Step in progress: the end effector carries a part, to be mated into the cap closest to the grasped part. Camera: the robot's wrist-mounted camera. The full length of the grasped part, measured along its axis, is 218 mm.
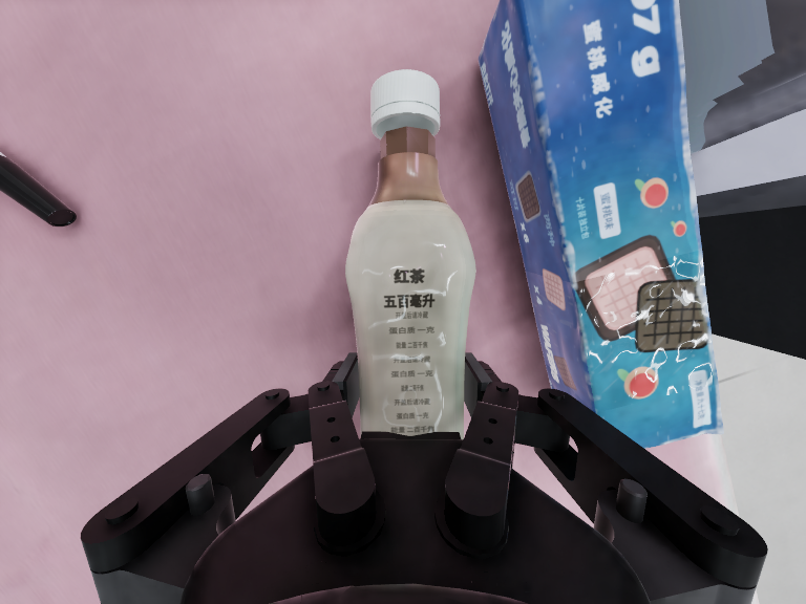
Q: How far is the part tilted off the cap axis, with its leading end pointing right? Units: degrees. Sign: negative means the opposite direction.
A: 0
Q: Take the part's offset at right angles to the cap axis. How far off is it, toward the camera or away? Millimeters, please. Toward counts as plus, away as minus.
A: -2.1 mm
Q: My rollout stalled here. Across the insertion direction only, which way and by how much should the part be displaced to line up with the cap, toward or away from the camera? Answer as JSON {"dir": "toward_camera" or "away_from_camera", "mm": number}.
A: {"dir": "toward_camera", "mm": 2.1}
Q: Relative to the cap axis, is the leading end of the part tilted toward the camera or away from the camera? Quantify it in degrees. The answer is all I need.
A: away, 1°
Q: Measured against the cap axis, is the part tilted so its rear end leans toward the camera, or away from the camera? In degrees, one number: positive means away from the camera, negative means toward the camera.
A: -1
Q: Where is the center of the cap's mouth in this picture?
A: (405, 130)
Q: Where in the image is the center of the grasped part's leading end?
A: (407, 139)
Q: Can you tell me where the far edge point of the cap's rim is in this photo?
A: (405, 143)
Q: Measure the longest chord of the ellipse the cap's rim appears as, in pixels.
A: 60 px
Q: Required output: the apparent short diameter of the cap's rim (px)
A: 28 px
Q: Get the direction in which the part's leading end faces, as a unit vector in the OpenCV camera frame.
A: [-0.01, -0.99, -0.16]
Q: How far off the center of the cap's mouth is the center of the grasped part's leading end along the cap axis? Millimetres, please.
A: 3.0 mm
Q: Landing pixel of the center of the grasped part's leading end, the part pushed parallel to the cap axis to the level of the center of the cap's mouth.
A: (407, 132)
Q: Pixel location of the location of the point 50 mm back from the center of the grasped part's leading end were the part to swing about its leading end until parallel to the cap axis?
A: (409, 248)
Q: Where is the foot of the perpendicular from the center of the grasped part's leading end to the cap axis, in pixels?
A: (405, 137)
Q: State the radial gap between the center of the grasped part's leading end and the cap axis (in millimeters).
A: 2.3 mm
